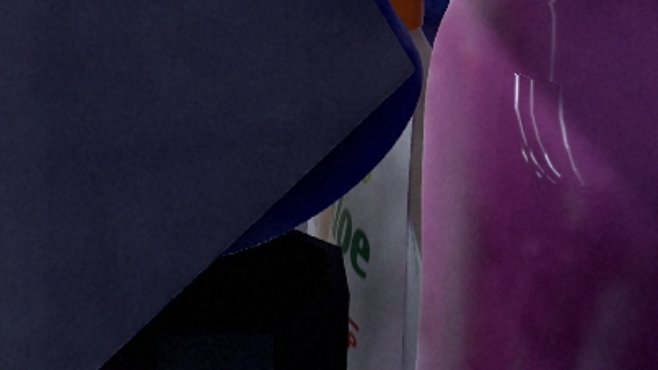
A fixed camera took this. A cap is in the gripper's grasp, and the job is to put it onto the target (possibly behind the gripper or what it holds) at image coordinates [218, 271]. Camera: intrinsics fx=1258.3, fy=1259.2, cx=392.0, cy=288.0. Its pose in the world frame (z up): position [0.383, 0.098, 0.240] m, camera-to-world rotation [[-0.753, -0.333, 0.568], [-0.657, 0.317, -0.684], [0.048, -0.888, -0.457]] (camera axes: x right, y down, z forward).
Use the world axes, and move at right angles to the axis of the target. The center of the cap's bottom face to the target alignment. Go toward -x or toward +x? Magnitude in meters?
+x, 0.0013 m

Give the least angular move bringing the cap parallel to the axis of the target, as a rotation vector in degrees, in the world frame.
[29, -10, 0]

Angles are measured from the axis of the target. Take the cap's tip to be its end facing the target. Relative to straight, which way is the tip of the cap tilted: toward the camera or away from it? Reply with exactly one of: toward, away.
away

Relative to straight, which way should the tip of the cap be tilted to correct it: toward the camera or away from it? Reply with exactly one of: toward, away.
toward

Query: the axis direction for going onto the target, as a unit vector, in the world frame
[0.00, 0.00, -1.00]

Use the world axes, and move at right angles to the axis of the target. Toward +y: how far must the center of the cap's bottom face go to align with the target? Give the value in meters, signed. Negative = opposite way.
0.0036

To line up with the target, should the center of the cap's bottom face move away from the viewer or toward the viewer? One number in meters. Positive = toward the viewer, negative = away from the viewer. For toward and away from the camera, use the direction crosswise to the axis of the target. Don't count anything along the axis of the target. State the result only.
0.0015

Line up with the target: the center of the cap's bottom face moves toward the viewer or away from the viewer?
toward

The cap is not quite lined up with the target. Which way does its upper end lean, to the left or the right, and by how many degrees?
To the left, 28°

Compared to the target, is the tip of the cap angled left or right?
Right.

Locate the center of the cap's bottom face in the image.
(261, 134)

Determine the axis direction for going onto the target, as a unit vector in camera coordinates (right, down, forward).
[-0.05, 0.89, 0.46]

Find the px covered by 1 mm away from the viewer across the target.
5.4

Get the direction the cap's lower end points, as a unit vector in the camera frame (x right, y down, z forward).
[0.40, 0.67, 0.63]

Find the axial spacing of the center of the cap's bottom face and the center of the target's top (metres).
0.0115 m

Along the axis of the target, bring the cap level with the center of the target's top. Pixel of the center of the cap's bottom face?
(261, 262)
